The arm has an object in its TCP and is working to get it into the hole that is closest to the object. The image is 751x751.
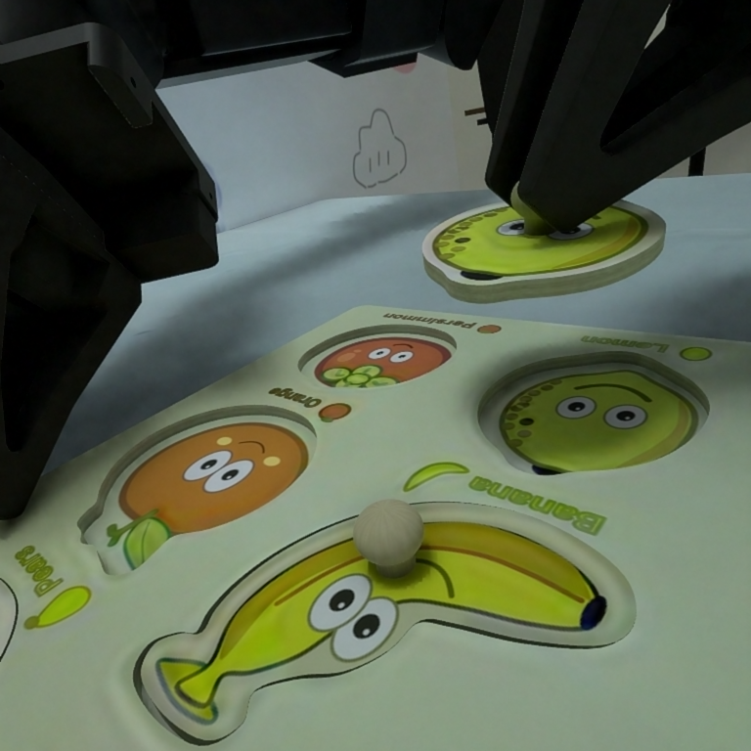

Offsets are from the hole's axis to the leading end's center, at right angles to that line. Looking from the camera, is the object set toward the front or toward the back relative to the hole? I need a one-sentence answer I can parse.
It is set toward the back.

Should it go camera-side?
Yes.

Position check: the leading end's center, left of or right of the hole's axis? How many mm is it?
8.5 mm left

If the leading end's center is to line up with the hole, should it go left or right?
right

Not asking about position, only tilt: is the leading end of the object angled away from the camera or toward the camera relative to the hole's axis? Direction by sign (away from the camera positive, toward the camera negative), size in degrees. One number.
5

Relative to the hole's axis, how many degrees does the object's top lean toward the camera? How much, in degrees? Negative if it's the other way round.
5

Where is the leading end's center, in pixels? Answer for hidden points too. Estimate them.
[537, 247]

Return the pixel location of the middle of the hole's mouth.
[584, 403]

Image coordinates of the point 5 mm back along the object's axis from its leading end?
[537, 224]

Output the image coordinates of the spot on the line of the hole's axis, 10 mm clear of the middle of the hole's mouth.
[583, 365]

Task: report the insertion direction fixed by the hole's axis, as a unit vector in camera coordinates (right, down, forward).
[0.20, 0.88, 0.43]

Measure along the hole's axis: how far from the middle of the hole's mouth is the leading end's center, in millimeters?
37.7 mm

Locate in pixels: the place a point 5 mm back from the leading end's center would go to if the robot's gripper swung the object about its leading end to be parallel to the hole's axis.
[535, 224]

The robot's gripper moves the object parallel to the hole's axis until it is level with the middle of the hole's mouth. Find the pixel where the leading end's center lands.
[547, 395]
